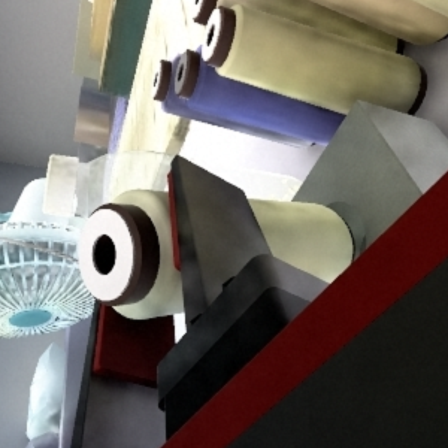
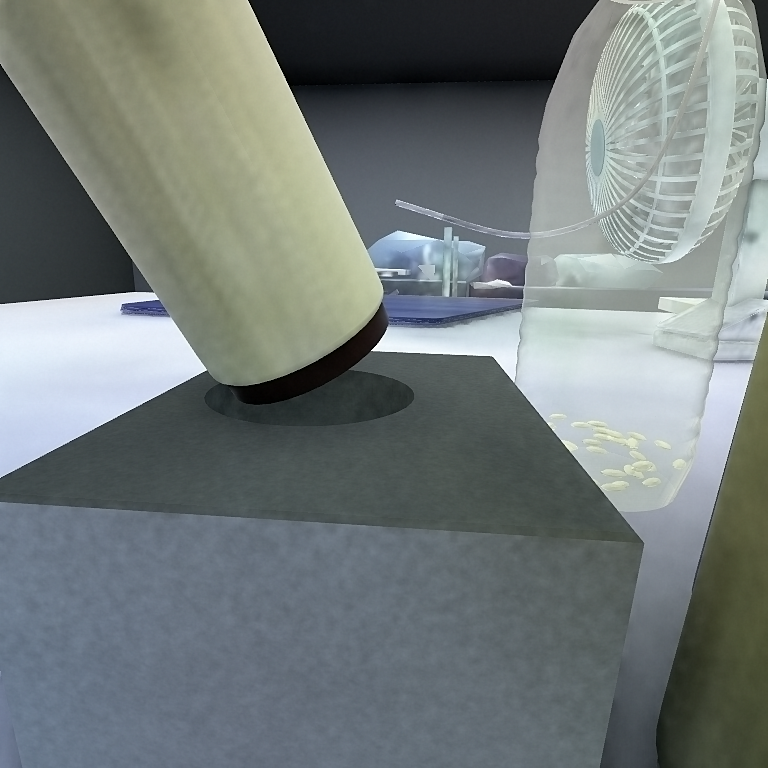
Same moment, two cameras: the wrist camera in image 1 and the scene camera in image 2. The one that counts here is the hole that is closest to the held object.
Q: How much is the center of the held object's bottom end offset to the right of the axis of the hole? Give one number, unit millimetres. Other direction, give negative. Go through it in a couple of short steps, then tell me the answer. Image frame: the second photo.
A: Leading end at (310, 349), hole at (312, 391)
Gap along the axis ≈ 9.9 mm
Pushed straight in, it lands at (310, 391)
Its miss has a component of 2.5 px left
Scale that way ≈ 4.32 px/mm
Offset = 2.5 / 4.32 = 0.6 mm
=> -0.6
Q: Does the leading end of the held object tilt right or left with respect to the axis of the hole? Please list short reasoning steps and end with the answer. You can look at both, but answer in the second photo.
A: Leading end at (310, 349)
50 mm back along its center line: (179, 116)
If it were straight, that would be at (307, 104)
The difference has a component of 122.2 px left
At about 5.5 px/mm, that's 122.2 / 5.5 = 22.2 mm
Its back end leans asin(22.2 / 50) = 26° that way, so its leading end points right
=> right
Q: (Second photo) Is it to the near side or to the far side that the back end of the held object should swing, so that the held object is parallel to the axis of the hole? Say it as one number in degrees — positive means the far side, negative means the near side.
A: 13
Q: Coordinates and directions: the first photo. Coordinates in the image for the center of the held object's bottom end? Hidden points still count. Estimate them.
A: (316, 248)
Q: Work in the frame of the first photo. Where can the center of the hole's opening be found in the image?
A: (332, 249)
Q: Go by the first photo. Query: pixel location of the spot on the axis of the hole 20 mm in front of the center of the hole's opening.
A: (297, 244)
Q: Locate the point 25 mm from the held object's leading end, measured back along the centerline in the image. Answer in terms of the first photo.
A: (289, 248)
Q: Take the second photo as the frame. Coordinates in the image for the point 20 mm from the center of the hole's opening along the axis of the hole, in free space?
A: (312, 305)
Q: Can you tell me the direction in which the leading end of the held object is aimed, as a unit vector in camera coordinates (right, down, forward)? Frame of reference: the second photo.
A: [0.38, 0.78, 0.49]
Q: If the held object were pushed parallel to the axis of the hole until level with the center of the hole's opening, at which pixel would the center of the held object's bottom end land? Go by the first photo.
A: (333, 250)
